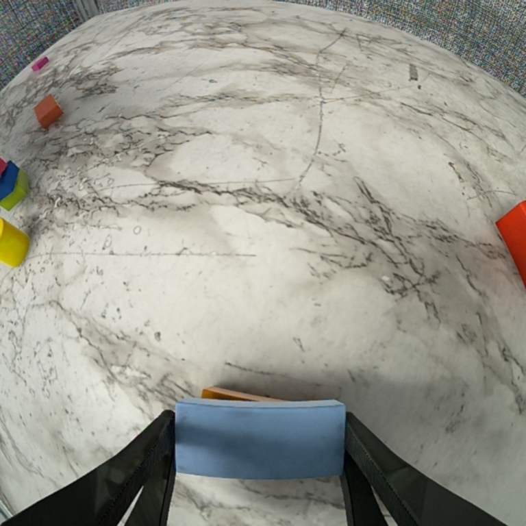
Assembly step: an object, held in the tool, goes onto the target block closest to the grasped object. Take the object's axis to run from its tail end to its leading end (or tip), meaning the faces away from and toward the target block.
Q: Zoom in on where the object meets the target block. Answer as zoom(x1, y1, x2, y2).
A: zoom(90, 236, 380, 526)
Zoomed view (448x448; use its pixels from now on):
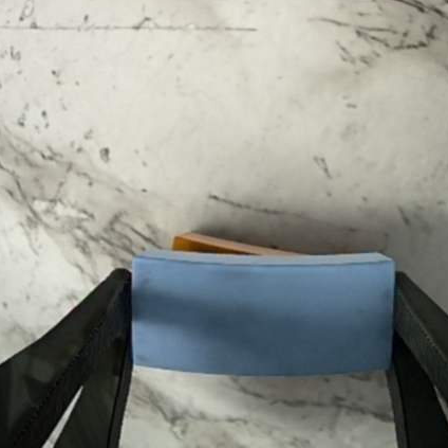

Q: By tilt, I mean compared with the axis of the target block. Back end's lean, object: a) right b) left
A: a

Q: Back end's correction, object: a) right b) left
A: b

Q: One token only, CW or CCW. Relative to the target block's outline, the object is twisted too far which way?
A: CCW

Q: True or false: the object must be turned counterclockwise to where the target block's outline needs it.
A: False

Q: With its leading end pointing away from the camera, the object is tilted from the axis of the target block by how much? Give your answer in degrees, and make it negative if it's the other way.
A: 1

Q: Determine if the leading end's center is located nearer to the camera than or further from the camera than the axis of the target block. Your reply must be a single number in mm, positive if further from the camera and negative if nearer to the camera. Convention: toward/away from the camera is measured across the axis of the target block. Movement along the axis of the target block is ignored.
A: -2

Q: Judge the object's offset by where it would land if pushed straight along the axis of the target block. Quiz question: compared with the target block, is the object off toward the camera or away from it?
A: Toward it

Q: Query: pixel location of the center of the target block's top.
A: (265, 304)

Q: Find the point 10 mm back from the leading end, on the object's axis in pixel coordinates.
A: (262, 318)

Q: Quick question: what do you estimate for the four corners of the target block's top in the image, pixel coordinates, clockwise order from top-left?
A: (172, 234), (379, 269), (358, 362), (156, 325)

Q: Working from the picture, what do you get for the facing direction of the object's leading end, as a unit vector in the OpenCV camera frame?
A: [-0.01, 0.35, 0.94]

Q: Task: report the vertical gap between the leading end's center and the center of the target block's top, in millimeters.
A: 8

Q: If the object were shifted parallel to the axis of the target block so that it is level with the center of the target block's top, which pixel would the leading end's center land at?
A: (264, 299)
